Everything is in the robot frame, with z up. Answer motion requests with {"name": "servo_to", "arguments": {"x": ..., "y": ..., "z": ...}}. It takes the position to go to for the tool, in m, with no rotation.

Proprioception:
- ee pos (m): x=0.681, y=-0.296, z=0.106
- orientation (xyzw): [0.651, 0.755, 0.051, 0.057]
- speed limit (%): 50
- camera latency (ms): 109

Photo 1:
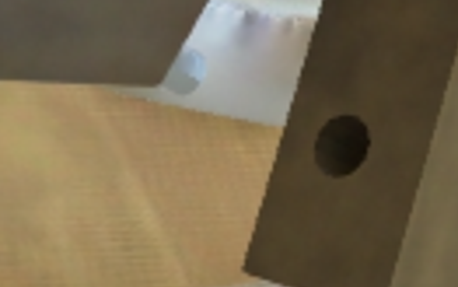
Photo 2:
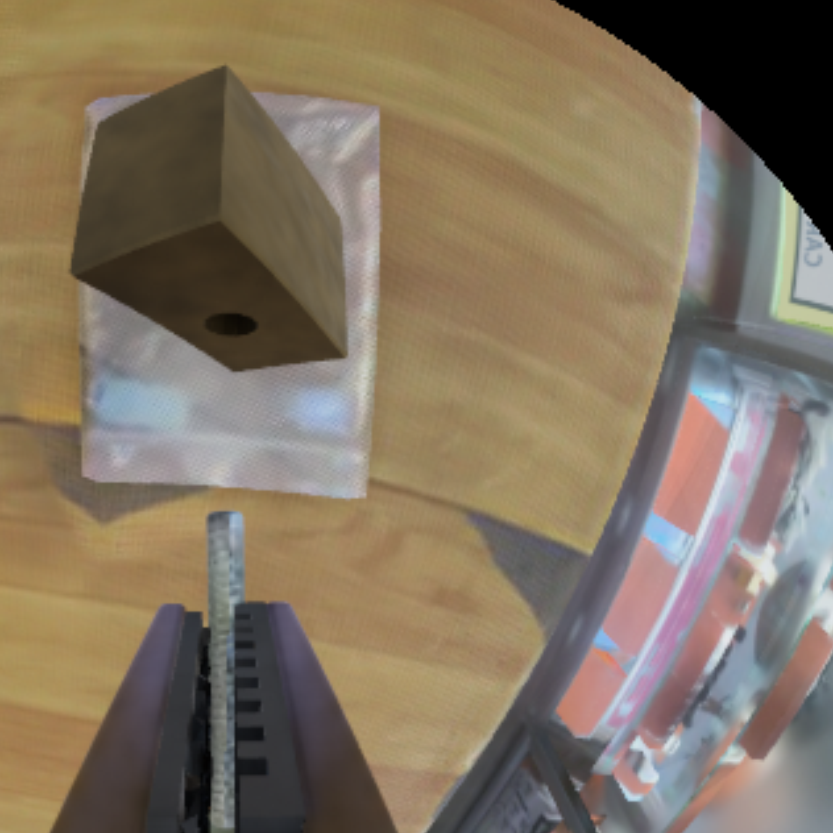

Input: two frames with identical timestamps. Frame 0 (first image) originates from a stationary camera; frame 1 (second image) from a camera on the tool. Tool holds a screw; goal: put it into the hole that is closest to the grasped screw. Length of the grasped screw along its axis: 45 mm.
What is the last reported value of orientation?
[0.651, 0.755, 0.051, 0.057]
